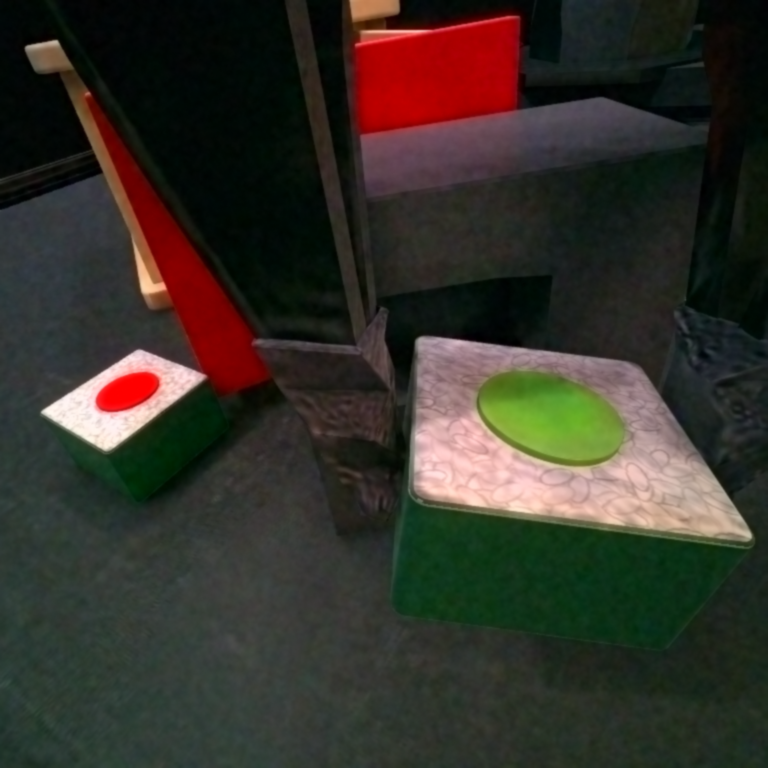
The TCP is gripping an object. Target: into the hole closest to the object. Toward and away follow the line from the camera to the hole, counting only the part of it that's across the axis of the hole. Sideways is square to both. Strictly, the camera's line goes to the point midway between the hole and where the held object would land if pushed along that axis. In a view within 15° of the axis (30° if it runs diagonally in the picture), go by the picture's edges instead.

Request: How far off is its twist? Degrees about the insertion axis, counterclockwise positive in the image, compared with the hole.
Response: -13
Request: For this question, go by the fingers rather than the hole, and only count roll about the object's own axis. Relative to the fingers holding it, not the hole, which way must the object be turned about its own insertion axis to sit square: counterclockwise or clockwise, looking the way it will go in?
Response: Counterclockwise
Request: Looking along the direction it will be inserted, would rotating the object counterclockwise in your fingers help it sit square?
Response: Yes
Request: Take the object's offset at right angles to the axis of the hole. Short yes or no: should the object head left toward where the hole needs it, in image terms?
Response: Yes
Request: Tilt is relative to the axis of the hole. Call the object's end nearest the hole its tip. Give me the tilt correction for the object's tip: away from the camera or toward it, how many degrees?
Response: Toward the camera, 8°
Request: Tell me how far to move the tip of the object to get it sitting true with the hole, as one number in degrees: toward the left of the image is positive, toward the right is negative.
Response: 8°
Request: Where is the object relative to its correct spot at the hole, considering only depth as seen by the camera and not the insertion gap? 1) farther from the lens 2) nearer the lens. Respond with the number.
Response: 1
